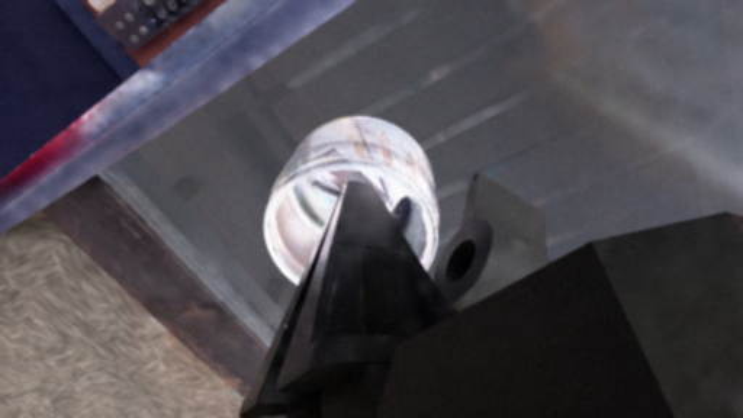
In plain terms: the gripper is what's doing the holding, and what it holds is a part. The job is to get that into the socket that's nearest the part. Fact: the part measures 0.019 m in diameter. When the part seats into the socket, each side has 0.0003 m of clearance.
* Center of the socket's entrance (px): (460, 260)
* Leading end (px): (409, 223)
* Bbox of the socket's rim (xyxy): [445, 239, 475, 282]
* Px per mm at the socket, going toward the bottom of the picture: 2.4
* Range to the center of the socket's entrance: 16.6 cm
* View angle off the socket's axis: 63.0°
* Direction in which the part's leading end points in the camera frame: [0.88, 0.37, 0.29]
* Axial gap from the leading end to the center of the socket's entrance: 30.2 mm
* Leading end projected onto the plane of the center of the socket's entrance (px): (473, 258)
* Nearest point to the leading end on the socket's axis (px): (399, 227)
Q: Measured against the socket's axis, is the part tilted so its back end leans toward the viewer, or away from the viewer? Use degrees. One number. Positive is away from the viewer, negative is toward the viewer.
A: -4.7
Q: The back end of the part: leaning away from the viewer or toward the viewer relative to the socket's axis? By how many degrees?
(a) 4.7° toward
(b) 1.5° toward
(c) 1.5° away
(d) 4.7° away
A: a
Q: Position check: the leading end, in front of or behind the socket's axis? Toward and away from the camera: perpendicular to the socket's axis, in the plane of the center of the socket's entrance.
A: In front
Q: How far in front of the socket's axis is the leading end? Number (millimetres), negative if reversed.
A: 8.7
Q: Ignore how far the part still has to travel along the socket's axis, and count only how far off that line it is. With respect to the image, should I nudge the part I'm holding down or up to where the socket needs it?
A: down
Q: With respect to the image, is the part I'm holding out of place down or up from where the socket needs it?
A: up
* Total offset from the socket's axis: 9.4 mm
